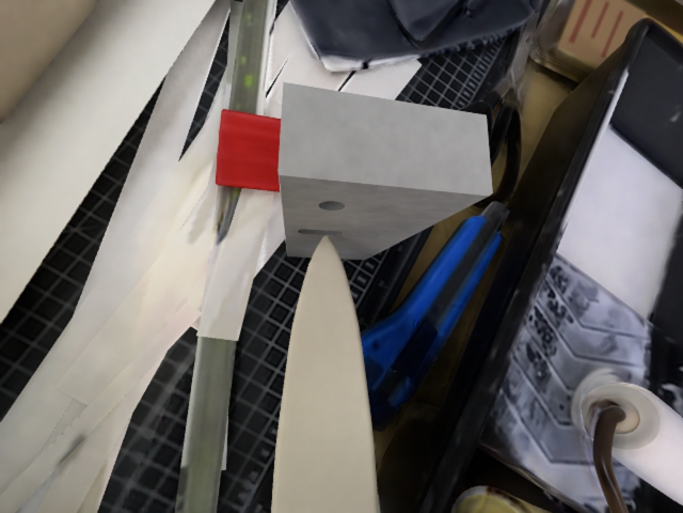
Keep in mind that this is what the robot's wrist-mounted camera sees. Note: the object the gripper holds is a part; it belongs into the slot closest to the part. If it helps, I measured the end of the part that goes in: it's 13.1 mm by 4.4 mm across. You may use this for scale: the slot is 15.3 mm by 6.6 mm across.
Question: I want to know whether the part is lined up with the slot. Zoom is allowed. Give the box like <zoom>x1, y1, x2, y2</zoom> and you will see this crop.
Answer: <zoom>240, 210, 420, 390</zoom>
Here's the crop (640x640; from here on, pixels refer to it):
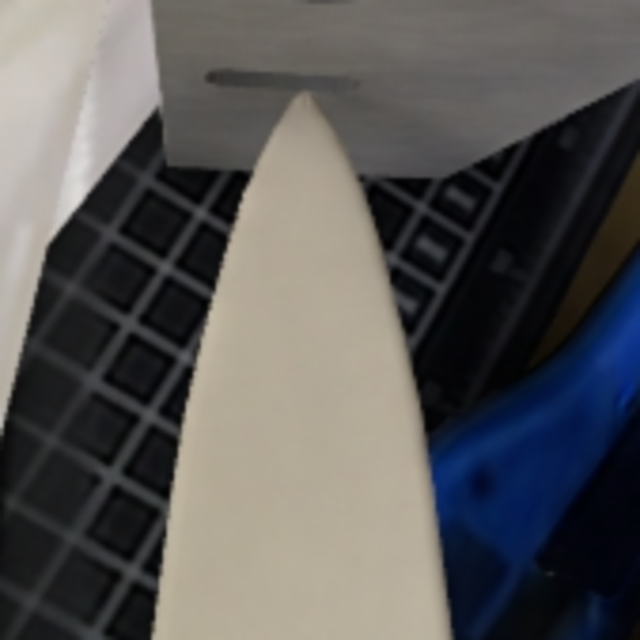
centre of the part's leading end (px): (305, 94)
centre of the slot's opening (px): (284, 81)
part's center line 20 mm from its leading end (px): (303, 294)
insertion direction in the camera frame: [0.02, -0.99, 0.16]
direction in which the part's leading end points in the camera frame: [-0.02, -0.92, 0.38]
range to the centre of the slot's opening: 9.2 cm
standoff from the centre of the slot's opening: 2 mm
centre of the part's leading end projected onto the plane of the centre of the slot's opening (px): (305, 78)

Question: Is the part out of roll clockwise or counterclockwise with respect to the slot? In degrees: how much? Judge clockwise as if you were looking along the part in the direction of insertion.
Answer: 8 degrees counterclockwise

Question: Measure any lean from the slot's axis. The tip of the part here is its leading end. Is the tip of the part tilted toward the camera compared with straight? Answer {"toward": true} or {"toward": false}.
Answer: {"toward": false}

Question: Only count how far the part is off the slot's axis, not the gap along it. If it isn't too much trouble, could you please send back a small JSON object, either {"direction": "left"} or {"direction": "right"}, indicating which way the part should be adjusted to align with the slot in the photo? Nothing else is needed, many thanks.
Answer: {"direction": "left"}

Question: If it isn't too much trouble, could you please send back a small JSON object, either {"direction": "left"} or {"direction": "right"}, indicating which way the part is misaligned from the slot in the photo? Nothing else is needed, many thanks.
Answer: {"direction": "right"}
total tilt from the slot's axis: 13 degrees
